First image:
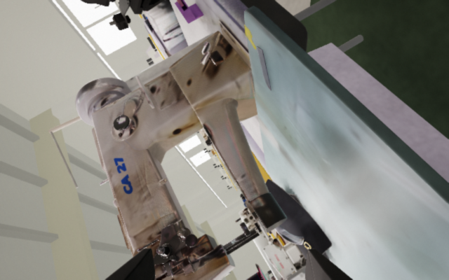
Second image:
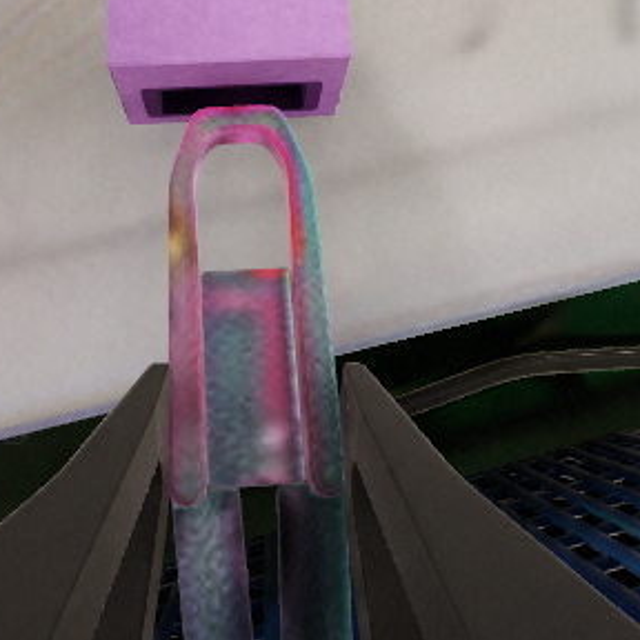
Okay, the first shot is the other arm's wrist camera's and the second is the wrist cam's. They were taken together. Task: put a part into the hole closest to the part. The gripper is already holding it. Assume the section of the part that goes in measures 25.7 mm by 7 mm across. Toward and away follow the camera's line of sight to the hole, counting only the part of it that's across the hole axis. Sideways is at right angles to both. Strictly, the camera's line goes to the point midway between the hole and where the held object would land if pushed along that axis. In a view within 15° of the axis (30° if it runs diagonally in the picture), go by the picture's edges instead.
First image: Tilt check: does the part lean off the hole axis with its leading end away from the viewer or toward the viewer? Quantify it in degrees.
0°
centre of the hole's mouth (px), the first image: (182, 5)
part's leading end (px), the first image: (181, 4)
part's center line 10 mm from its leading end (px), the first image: (179, 1)
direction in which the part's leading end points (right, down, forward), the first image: [0.29, 0.19, 0.94]
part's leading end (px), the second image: (236, 113)
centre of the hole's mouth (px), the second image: (232, 100)
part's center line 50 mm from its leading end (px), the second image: (252, 383)
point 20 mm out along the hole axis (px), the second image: (237, 196)
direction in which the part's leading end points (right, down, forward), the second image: [-0.06, -0.94, 0.32]
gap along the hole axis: 3.8 mm
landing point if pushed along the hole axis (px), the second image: (235, 95)
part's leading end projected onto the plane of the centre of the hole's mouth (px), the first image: (182, 5)

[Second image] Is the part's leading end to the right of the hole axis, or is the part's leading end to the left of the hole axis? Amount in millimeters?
right, 0.7 mm

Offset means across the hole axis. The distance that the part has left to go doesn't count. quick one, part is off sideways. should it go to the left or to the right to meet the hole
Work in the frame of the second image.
to the left
